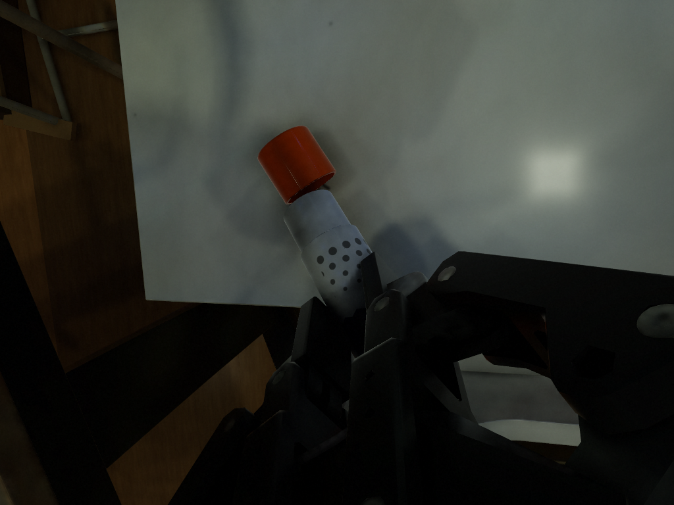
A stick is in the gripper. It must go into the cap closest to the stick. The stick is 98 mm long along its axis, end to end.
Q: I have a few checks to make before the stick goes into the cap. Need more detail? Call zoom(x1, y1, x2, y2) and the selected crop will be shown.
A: zoom(220, 100, 460, 340)
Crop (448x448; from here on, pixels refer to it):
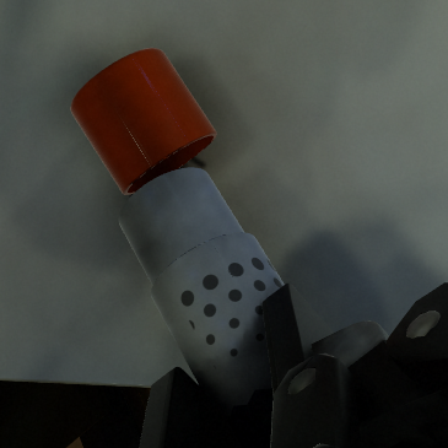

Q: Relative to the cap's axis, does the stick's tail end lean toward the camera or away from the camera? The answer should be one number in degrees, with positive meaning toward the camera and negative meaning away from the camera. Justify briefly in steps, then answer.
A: If it were straight, the stick would be seen about 84° from end-on
It's seen about 63° from end-on
Its tail end leans 84 - 63 = 21° toward the camera, so its leading end points away from the camera
Answer: 21

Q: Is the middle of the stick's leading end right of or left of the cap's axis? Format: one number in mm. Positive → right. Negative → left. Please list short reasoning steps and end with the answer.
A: Leading end at (165, 201), cap at (170, 164)
Gap along the axis ≈ 7.7 mm
Pushed straight in, it lands at (146, 173)
Its miss has a component of 24.6 px left
Scale that way ≈ 4.25 px/mm
Offset = 24.6 / 4.25 = 5.8 mm
Answer: -5.8

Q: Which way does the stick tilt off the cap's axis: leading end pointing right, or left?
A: Right

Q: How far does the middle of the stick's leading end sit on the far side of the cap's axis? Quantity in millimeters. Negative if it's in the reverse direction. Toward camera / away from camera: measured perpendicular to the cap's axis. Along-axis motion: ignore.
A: -9.5
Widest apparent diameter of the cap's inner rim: 102 px
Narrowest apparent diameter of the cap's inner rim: 14 px
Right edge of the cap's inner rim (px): (213, 136)
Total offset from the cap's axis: 11.2 mm
